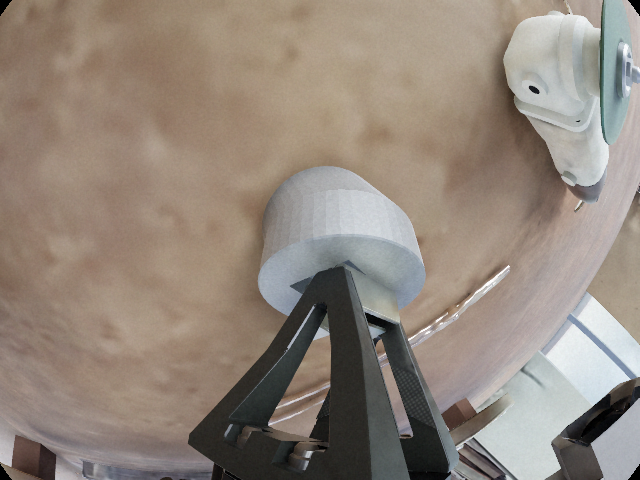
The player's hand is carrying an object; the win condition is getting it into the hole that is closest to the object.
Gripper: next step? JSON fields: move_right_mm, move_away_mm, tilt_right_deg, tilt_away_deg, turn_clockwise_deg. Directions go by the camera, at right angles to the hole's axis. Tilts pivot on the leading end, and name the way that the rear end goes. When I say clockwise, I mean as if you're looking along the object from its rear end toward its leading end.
{"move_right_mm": -3.7, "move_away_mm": 5.5, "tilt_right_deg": 0, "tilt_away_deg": -1, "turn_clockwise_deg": 11}
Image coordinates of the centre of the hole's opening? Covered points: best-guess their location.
(342, 292)
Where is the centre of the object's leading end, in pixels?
(350, 286)
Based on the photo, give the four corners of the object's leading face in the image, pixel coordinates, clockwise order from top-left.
(304, 284), (344, 260), (393, 287), (354, 306)
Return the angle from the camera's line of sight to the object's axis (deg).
59 degrees
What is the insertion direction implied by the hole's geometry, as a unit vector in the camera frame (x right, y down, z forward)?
[0.01, -0.75, 0.67]
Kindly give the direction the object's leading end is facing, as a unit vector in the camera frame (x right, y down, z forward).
[0.02, -0.76, 0.65]
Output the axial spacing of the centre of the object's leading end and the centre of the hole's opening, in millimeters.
0.7 mm
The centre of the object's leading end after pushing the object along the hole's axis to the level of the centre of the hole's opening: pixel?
(350, 285)
